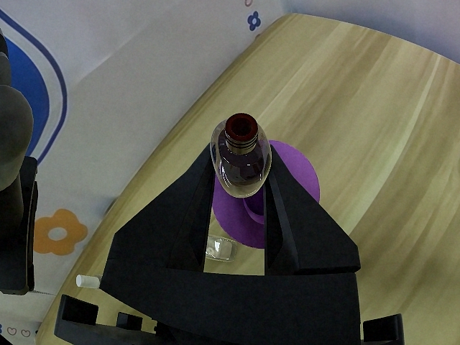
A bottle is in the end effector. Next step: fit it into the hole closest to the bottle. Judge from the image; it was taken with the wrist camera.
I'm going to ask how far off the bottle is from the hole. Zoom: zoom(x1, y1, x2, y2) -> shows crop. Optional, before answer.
zoom(170, 80, 340, 250)
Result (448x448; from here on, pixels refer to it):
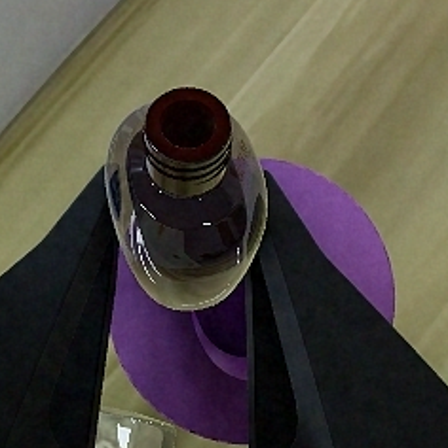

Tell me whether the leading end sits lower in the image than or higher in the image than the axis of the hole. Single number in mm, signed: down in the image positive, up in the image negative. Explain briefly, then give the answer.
Leading end at [183, 240], hole at [254, 304]
Gap along the axis ≈ 7.0 mm
Pushed straight in, it lands at [183, 241]
Its miss has a component of 63.7 px up in the image
Scale that way ≈ 4.36 px/mm
Offset = 63.7 / 4.36 = 14.6 mm
So: -14.6

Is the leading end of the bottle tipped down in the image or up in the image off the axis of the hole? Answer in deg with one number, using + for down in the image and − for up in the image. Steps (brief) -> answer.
Leading end at [183, 240]
50 mm back along its center line: [187, 130]
If it were straight, that would be at [175, 237]
The difference has a component of 108.4 px up in the image
At about 7.2 px/mm, that's 108.4 / 7.2 = 15.1 mm
Its back end leans asin(15.1 / 50) = 18° that way, so its leading end points down in the image
So: 18

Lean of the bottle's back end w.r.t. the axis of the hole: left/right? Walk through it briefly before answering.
Leading end at [183, 240]
50 mm back along its center line: [187, 130]
If it were straight, that would be at [175, 237]
The difference has a component of 11.9 px right
At about 7.28 px/mm, that's 11.9 / 7.28 = 1.6 mm
Its back end leans asin(1.6 / 50) = 2° that way, so its leading end points left
So: right
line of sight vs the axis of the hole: 8 deg
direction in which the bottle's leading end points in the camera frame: [0.03, 0.31, 0.95]
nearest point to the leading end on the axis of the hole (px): [257, 307]
